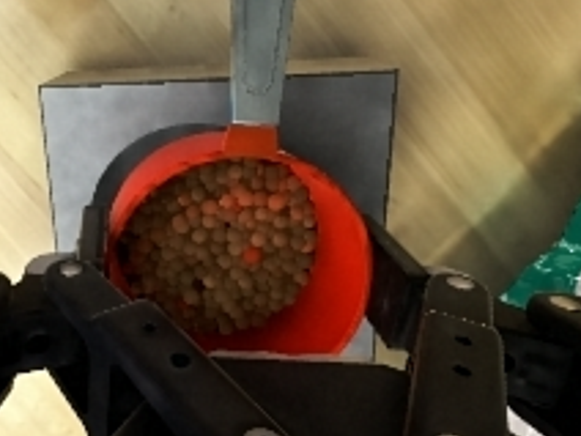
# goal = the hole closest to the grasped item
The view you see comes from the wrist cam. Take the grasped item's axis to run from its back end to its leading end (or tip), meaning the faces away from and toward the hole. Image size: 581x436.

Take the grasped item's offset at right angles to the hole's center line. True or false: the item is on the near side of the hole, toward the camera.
True
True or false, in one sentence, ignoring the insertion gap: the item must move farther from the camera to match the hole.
True, it must move farther from the camera.
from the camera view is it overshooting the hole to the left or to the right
to the right
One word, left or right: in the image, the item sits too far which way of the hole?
right
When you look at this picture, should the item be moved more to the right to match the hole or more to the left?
left
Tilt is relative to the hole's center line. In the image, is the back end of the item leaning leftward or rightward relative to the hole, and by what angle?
Rightward, 10°
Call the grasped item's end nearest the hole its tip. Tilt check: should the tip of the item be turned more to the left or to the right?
right
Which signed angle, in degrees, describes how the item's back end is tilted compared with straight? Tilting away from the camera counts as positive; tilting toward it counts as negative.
-5°
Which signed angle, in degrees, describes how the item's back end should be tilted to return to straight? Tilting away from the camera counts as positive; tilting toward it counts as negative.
+5°
